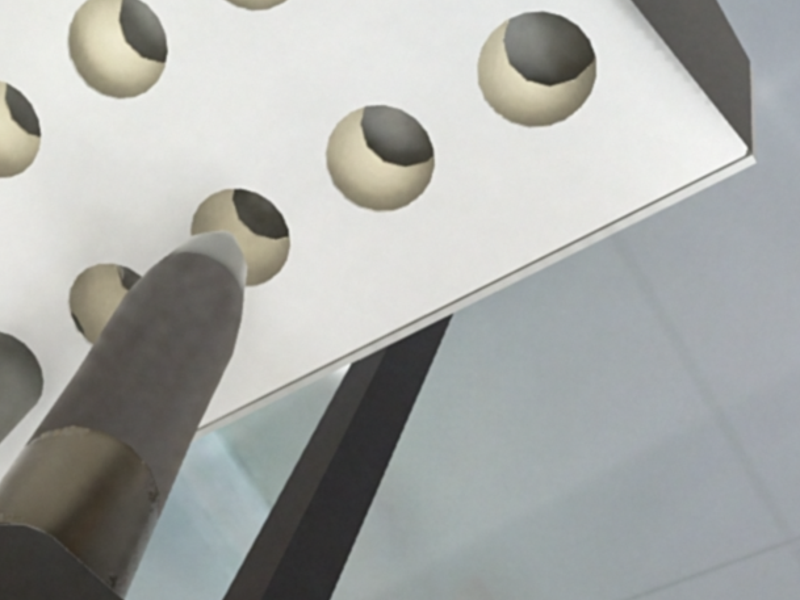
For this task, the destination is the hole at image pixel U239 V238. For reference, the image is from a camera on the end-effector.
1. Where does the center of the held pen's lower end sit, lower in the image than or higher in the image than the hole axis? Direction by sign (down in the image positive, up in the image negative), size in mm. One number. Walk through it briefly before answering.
Leading end at (224, 241), hole at (239, 238)
Gap along the axis ≈ 22.5 mm
Pushed straight in, it lands at (282, 176)
Its miss has a component of 66.6 px up in the image
Scale that way ≈ 8.51 px/mm
Offset = 66.6 / 8.51 = 7.8 mm
Answer: -7.8
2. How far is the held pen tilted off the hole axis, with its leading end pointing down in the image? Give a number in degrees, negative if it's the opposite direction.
-2
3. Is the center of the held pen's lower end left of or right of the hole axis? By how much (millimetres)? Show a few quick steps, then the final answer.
Leading end at (224, 241), hole at (239, 238)
Gap along the axis ≈ 22.5 mm
Pushed straight in, it lands at (282, 176)
Its miss has a component of 40.3 px right
Scale that way ≈ 8.66 px/mm
Offset = 40.3 / 8.66 = 4.7 mm
Answer: Right, 4.7 mm
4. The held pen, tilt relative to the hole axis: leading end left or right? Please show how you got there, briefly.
Leading end at (224, 241)
50 mm back along its center line: (84, 493)
If it were straight, that would be at (25, 467)
The difference has a component of 58.5 px right
At about 13.26 px/mm, that's 58.5 / 13.26 = 4.4 mm
Its back end leans asin(4.4 / 50) = 5° that way, so its leading end points left
Answer: Left
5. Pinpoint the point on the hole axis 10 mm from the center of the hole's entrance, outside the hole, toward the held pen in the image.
(214, 268)
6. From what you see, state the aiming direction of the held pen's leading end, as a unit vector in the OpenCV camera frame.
[0.25, -0.45, 0.86]
